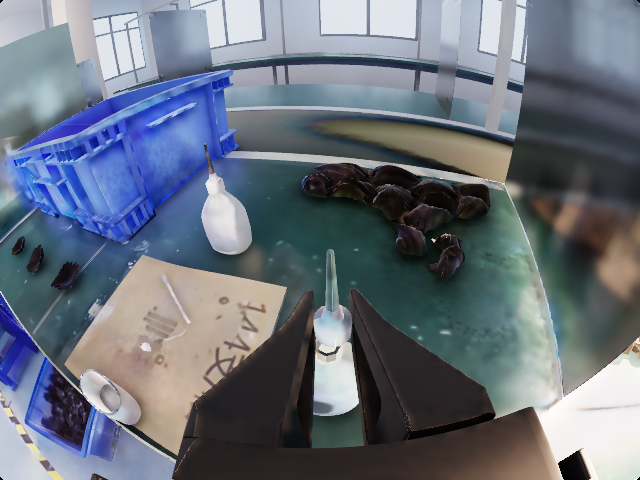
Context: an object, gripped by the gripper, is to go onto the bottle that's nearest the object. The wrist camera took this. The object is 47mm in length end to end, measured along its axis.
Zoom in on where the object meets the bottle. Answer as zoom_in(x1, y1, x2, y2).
zoom_in(260, 250, 370, 360)
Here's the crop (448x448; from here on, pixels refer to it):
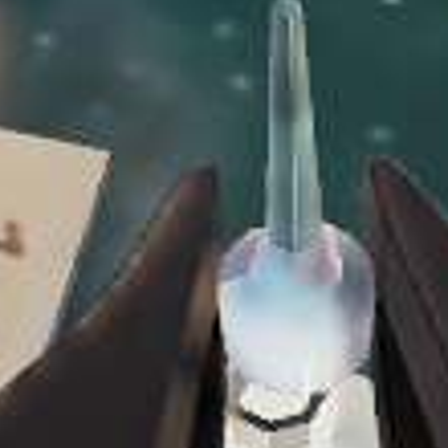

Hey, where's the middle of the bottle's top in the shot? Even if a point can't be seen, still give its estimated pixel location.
(274, 382)

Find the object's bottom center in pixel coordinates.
(297, 331)

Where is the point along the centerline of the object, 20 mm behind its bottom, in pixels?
(293, 219)

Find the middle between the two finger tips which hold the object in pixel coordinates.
(291, 205)

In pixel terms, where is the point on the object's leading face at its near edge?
(298, 398)

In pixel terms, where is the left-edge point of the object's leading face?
(220, 332)

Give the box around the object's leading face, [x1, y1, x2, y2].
[220, 269, 374, 398]

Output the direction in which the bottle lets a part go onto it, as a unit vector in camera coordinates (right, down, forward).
[0.03, 0.75, 0.66]

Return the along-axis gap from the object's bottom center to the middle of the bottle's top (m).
0.0072

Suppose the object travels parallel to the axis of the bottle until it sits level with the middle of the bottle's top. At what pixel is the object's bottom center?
(297, 362)

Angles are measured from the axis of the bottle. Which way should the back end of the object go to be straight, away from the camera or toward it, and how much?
Toward the camera, 2 degrees.

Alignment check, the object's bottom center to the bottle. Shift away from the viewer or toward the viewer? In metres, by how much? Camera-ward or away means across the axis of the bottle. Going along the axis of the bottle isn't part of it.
0.0026 m toward

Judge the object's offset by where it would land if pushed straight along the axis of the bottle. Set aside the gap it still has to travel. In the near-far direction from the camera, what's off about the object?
It's too far from the camera.

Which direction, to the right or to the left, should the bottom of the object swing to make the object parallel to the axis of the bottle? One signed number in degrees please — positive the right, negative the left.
-1

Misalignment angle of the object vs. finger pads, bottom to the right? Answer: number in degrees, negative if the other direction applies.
1
